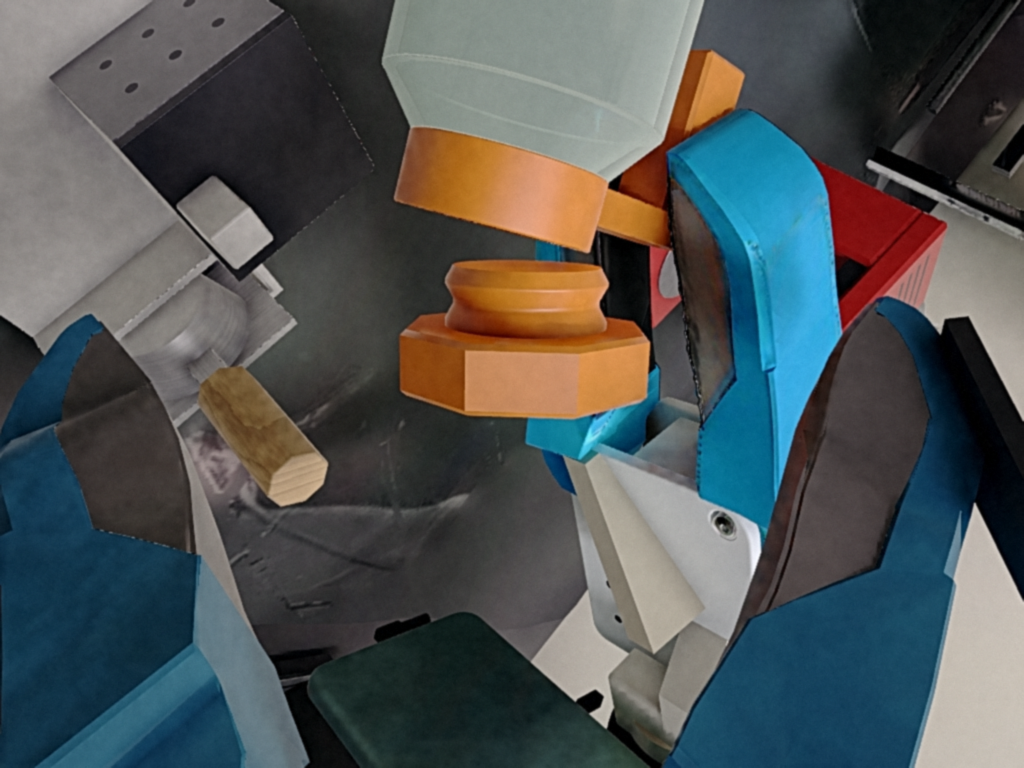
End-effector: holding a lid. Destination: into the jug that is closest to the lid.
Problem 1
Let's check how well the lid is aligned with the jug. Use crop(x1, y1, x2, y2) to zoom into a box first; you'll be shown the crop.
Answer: crop(370, 120, 810, 560)
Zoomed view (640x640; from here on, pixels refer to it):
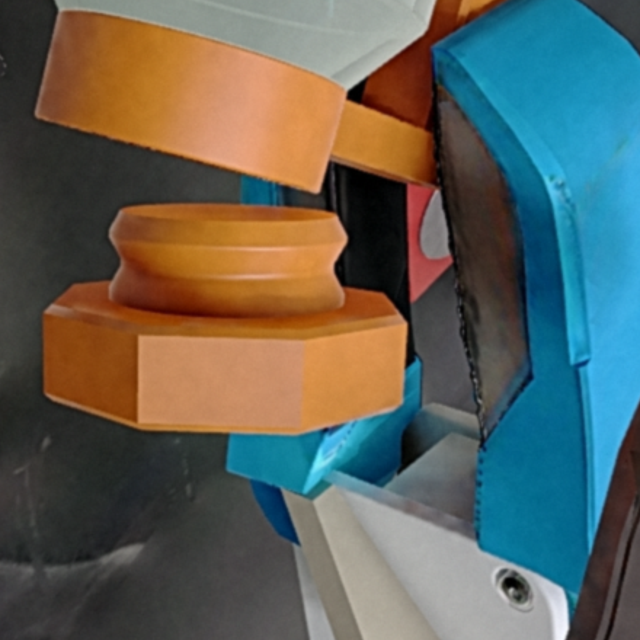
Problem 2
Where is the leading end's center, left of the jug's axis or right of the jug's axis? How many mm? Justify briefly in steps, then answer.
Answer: Leading end at (228, 212), jug at (177, 155)
Gap along the axis ≈ 5.2 mm
Pushed straight in, it lands at (239, 171)
Its miss has a component of 63.5 px right
Scale that way ≈ 7.63 px/mm
Offset = 63.5 / 7.63 = 8.3 mm
Answer: 8.3 mm right
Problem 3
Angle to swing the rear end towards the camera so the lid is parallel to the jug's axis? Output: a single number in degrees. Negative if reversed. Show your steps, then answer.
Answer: If it were straight, the lid would be seen about 92° from end-on
It's seen about 94° from end-on
Its rear end leans 94 - 92 = 2° away from the camera, so its leading end points towards the camera
Answer: 2
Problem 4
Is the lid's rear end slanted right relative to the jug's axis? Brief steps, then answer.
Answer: Leading end at (228, 212)
20 mm back along its center line: (224, 367)
If it were straight, that would be at (188, 363)
The difference has a component of 36.2 px right
At about 7.7 px/mm, that's 36.2 / 7.7 = 4.7 mm
Its rear end leans asin(4.7 / 20) = 14° that way, so its leading end points left
Answer: yes
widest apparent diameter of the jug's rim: 231 px
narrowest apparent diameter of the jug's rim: 1 px
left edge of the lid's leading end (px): (114, 209)
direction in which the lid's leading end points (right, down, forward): [0.02, -0.97, -0.23]
